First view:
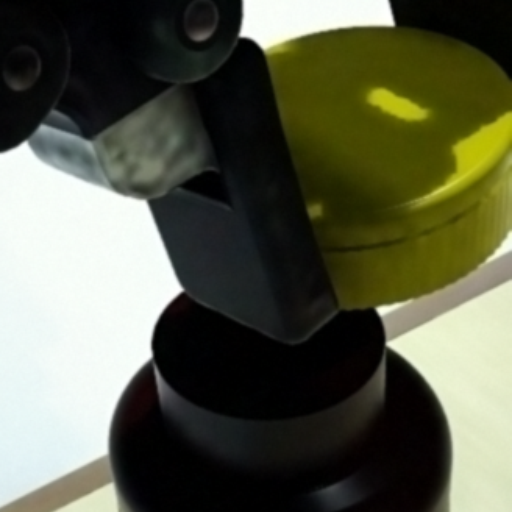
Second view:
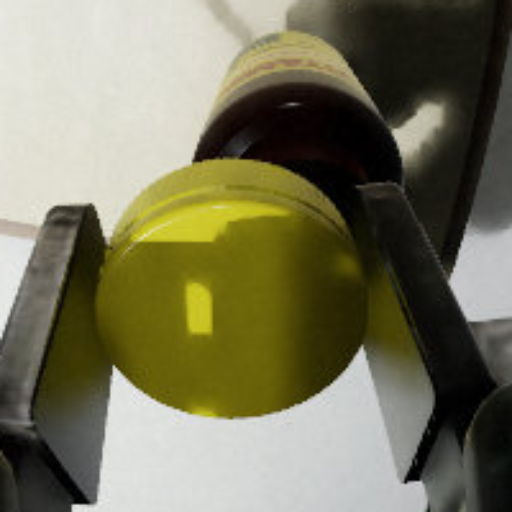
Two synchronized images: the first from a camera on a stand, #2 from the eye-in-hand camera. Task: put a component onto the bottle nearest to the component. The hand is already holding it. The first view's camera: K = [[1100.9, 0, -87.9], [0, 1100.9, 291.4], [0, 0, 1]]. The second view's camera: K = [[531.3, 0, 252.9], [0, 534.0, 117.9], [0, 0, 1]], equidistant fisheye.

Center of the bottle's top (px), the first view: (264, 336)
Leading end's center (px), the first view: (348, 200)
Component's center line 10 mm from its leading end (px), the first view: (343, 141)
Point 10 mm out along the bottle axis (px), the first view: (260, 284)
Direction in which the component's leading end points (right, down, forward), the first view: [0.32, 0.69, 0.65]
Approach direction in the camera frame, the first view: [0.25, 0.74, 0.62]
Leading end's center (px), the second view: (231, 274)
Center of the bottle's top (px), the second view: (301, 234)
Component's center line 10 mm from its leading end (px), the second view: (232, 310)
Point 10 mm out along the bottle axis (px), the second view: (304, 262)
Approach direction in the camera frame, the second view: [0.04, -0.29, 0.96]
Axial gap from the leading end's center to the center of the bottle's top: 0.020 m
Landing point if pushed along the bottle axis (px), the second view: (238, 218)
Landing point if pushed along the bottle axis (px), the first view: (349, 308)
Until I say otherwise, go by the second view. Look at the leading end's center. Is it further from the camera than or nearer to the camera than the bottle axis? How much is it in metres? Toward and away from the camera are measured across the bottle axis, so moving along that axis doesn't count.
Nearer, 0.004 m
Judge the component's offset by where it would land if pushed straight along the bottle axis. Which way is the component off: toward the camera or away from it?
Toward the camera, 4 mm.
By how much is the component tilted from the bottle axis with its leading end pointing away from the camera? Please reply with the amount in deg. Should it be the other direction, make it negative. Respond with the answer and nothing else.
1
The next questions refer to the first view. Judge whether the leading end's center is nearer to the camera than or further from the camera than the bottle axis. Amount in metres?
Further, 0.006 m
